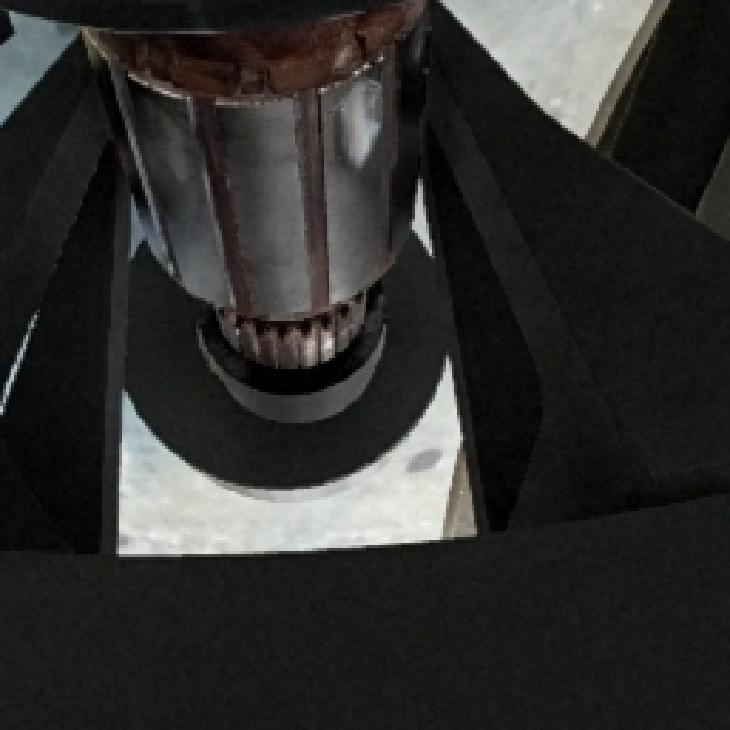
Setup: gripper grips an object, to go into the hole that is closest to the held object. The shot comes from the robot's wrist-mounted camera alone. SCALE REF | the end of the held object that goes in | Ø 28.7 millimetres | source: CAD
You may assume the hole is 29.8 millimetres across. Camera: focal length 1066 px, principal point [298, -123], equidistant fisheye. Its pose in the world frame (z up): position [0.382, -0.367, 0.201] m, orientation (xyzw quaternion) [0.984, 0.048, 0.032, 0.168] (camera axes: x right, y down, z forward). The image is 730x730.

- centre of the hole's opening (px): [280, 324]
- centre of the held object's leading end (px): [297, 353]
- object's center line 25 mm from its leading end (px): [289, 286]
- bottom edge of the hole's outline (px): [279, 404]
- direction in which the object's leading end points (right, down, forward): [0.05, 0.75, 0.65]
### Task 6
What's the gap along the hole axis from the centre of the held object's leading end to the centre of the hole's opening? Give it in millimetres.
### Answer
Can't tell exactly when looking along the axis: about 6 to 26 mm. A look from the side would help.
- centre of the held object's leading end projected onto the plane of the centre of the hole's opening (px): [298, 366]
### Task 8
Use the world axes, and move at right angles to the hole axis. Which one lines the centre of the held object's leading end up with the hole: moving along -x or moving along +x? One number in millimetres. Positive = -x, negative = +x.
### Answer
3.4
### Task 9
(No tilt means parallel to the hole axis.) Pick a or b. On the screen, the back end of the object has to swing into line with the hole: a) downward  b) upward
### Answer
a
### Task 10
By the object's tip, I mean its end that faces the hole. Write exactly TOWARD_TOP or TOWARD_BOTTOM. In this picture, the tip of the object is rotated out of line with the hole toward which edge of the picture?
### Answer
TOWARD_BOTTOM
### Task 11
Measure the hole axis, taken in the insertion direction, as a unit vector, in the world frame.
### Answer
[0.14, -0.82, -0.55]
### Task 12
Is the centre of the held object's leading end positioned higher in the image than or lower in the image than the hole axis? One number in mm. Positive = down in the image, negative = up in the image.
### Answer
7.8
